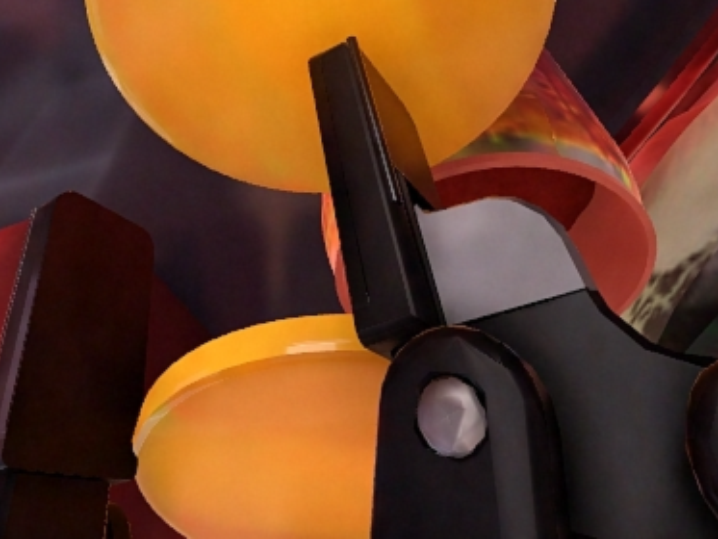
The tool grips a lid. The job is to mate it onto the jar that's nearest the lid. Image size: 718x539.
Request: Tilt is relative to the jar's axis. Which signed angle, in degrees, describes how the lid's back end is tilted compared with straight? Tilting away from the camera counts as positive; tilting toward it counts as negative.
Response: -3°
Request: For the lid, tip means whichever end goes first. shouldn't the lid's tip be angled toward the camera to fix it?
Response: yes
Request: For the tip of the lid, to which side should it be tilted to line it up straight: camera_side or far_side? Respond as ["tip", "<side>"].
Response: ["tip", "camera_side"]
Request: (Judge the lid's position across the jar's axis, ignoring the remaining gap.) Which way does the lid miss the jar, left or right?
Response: left
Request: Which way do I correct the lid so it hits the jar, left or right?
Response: right
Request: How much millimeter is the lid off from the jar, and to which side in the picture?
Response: 28.0 mm to the left
